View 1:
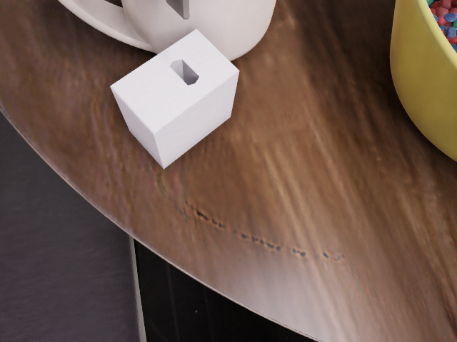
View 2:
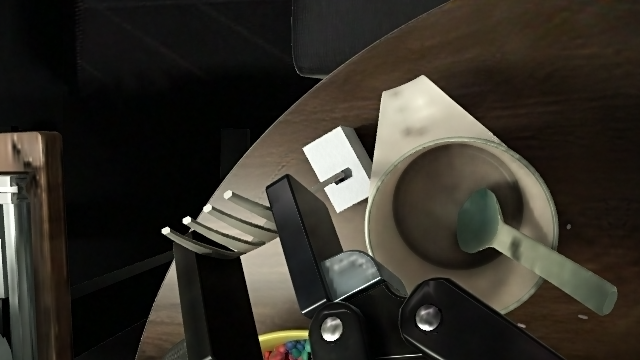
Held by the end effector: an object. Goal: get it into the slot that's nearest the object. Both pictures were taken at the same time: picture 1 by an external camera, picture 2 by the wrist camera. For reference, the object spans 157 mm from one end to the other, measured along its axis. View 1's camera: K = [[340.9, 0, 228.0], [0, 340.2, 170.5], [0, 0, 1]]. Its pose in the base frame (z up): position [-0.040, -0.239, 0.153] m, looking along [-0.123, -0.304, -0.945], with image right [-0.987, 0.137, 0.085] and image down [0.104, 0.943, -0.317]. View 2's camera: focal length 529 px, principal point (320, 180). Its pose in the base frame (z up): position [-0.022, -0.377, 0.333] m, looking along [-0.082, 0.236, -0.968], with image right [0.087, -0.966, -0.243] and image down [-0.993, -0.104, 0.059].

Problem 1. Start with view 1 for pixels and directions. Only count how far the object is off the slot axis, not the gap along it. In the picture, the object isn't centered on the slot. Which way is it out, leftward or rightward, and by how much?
Leftward, 0.8 mm
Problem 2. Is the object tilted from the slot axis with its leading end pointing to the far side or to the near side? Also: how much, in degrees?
Near side, 3°
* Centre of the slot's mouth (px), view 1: (184, 71)
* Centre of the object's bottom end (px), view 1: (178, 10)
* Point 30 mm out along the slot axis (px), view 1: (181, 13)
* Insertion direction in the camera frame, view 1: [-0.08, 0.32, 0.94]
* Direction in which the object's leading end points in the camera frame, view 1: [-0.12, 0.36, 0.92]
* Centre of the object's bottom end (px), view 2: (336, 178)
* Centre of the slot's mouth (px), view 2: (342, 176)
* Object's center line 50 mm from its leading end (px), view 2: (315, 190)
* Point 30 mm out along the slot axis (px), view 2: (330, 179)
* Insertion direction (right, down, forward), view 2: [0.24, -0.06, 0.97]
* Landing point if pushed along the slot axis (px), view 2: (347, 175)
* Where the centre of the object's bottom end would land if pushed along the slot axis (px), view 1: (182, 66)
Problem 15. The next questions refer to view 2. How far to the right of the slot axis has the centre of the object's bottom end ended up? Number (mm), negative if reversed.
+2.7
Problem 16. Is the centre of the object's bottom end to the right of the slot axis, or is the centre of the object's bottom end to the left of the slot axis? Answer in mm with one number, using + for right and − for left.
+2.7
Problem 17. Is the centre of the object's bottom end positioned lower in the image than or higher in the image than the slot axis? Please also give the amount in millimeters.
Higher, 0.5 mm
